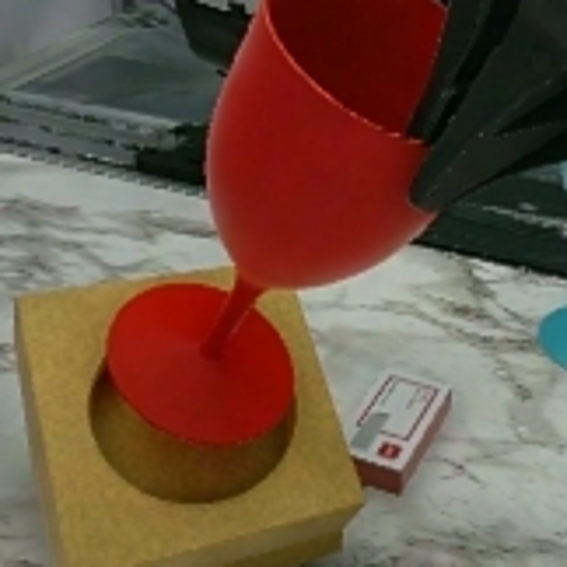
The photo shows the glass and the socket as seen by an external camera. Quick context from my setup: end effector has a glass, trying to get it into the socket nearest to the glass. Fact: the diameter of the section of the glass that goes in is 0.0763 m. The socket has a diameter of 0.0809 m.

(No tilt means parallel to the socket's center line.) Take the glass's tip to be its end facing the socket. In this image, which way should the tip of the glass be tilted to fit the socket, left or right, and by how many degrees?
Right, 6 degrees

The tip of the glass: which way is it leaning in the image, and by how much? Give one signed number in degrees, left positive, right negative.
6°

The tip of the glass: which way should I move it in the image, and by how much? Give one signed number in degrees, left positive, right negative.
-6°

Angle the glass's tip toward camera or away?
away

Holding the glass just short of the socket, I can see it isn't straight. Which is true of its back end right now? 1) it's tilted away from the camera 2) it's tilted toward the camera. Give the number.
1

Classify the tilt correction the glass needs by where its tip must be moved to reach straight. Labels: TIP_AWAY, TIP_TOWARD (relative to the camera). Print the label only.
TIP_AWAY

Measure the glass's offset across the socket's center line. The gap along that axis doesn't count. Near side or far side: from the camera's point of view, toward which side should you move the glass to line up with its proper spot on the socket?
Near side

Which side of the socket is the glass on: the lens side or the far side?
the far side
